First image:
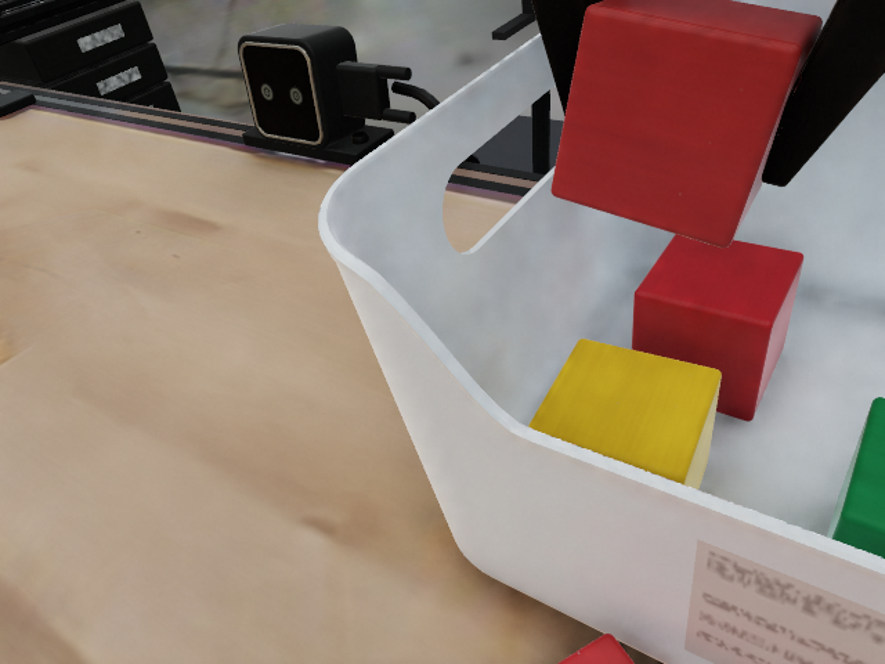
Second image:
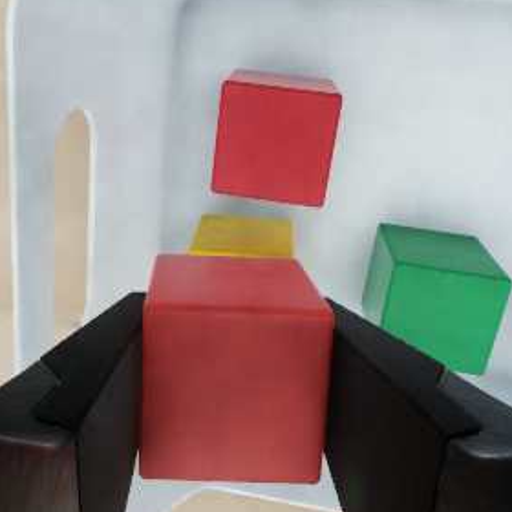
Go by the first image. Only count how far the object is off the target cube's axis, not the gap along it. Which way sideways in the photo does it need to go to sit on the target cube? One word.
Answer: left
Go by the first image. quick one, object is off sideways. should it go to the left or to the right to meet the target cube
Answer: to the left
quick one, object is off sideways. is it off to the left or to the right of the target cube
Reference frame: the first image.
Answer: to the right
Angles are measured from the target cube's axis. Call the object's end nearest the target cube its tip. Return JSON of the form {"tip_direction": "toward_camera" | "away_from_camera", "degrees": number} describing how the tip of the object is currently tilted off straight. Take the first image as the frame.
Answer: {"tip_direction": "toward_camera", "degrees": 7}
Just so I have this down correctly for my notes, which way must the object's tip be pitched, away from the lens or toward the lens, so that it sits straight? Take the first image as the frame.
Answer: Away
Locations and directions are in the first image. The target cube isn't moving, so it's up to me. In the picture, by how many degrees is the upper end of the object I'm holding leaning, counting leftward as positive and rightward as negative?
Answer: -11°
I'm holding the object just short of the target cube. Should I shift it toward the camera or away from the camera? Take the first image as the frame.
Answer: I should shift it toward the camera.
